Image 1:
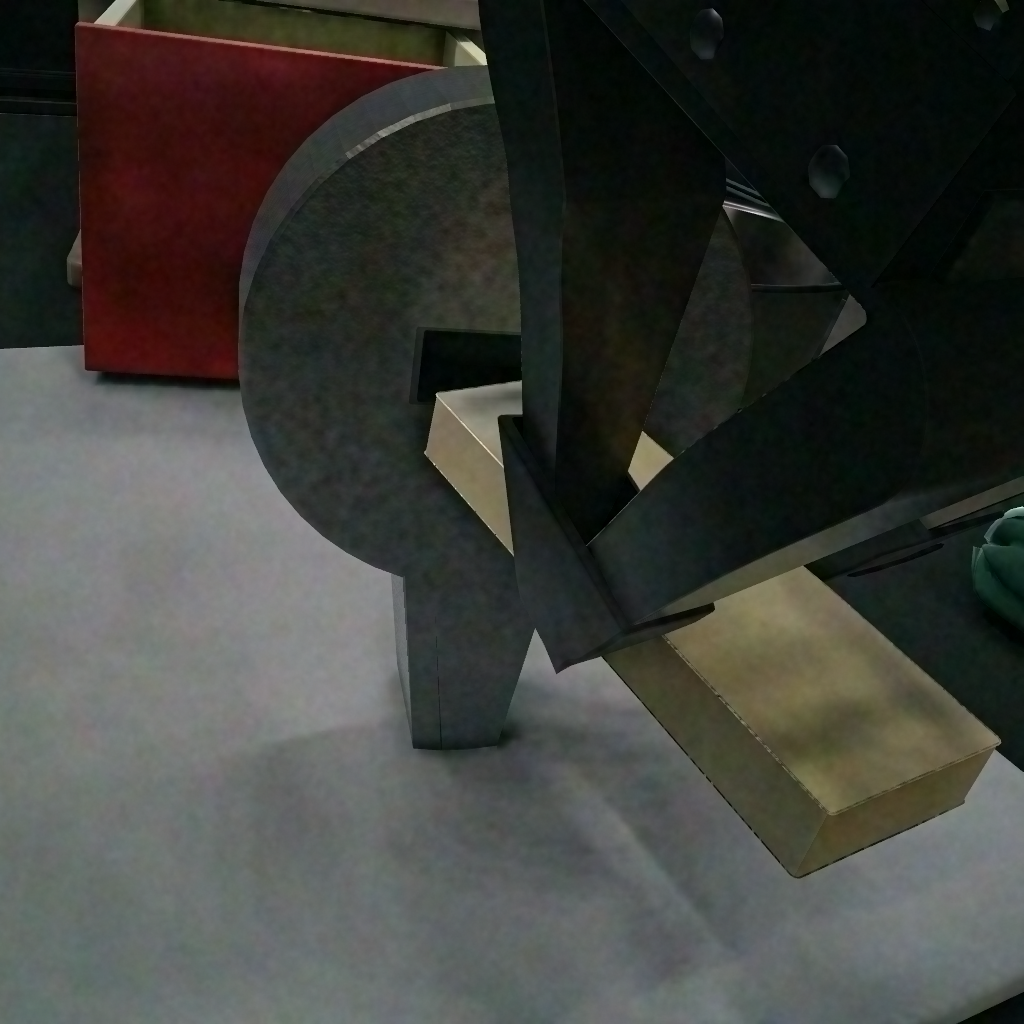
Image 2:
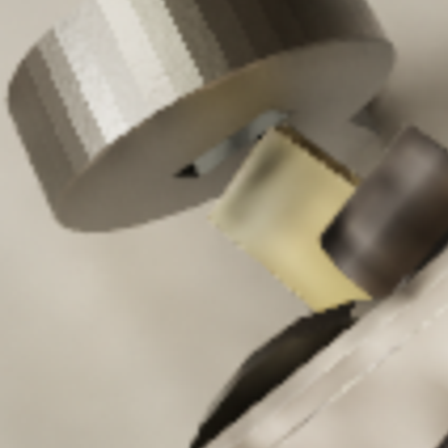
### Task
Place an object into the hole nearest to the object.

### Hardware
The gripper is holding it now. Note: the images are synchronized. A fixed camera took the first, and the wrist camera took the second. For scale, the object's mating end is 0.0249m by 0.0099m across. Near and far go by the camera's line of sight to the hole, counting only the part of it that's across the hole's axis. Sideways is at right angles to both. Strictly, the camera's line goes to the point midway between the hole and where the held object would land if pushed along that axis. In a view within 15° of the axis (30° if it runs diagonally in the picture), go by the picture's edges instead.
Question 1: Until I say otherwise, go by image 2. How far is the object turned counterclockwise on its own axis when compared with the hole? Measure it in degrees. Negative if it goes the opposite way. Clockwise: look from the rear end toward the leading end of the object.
-1
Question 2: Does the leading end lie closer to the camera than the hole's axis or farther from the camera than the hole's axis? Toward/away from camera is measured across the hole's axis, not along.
Farther
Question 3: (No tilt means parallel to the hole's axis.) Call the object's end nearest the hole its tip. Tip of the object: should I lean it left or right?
Right.
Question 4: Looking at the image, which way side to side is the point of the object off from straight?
Left
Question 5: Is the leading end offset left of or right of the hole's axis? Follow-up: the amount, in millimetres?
Right, 0.4 mm
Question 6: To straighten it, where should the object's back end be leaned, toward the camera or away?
It should be leaned away from the camera.
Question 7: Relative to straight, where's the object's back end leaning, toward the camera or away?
It's leaning toward the camera.
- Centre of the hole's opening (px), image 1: x=507, y=370
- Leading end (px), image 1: x=499, y=410
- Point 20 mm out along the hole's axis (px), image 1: x=537, y=428
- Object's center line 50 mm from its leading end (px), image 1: x=722, y=631
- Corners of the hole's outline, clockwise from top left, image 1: x=423, y=330, x=597, y=339, x=585, y=407, x=416, y=401
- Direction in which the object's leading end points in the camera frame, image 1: [-0.53, -0.57, 0.62]
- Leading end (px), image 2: x=246, y=170
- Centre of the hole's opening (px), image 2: x=231, y=145
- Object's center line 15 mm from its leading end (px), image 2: x=302, y=214
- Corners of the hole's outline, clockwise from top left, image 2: x=171, y=177, x=267, y=110, x=292, y=113, x=199, y=176
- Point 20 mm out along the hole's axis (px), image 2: x=275, y=231
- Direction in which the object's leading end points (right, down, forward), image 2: [-0.76, -0.59, 0.28]
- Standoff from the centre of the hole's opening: 5.1 mm
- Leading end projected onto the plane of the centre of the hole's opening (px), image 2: x=236, y=149
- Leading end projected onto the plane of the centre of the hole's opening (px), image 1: x=493, y=396
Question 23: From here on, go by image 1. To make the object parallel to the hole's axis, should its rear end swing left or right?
Left
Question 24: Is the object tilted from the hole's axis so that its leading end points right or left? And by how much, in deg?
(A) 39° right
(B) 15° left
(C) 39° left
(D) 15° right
B
